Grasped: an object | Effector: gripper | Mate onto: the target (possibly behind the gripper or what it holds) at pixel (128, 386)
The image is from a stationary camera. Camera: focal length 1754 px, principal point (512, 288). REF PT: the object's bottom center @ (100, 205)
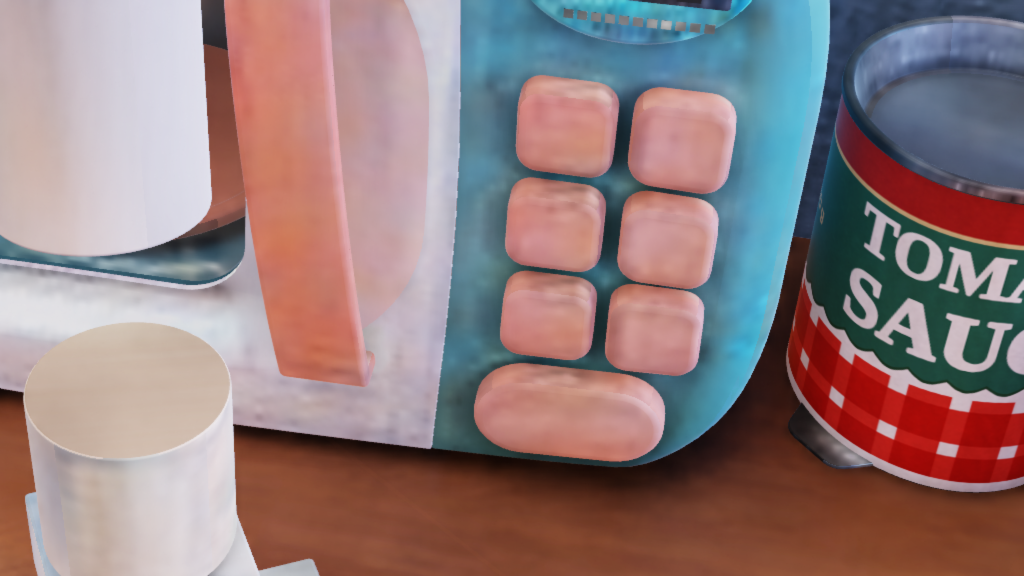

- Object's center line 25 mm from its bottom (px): (84, 32)
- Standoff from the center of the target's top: 30 mm
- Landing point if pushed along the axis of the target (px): (115, 368)

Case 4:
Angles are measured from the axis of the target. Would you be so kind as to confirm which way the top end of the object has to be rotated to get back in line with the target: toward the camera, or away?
Toward

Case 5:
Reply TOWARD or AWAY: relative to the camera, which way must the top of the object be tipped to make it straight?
TOWARD

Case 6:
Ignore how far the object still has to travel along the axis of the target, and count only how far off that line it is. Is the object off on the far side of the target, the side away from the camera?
Yes

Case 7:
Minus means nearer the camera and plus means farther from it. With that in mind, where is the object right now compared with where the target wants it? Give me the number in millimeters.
+4 mm
